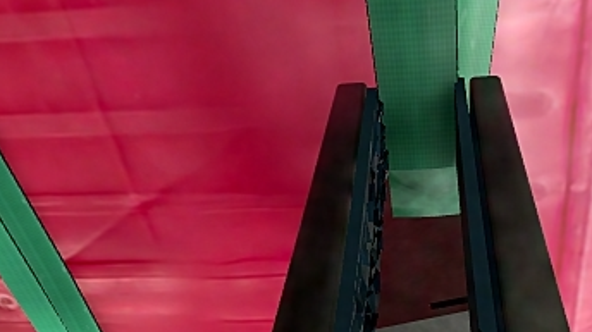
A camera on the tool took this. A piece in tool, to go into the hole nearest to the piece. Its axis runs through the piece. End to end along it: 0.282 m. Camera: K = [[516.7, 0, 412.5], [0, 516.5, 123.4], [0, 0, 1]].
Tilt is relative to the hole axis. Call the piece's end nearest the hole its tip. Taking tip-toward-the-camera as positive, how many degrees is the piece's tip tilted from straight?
-10.3 degrees

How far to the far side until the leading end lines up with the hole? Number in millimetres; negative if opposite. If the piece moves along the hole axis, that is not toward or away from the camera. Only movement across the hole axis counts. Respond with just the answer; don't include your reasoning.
-2.6

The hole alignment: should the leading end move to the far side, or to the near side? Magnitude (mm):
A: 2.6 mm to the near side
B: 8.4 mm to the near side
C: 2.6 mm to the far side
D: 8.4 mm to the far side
A

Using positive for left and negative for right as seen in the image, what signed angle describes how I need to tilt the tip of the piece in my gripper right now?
-12.1°

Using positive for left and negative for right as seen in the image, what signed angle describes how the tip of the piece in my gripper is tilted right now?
12.1°
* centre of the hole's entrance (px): [461, 300]
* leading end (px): [427, 214]
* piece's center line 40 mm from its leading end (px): [415, 57]
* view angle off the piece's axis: 45.4 degrees
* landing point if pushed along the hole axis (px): [457, 293]
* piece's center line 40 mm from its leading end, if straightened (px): [365, 56]
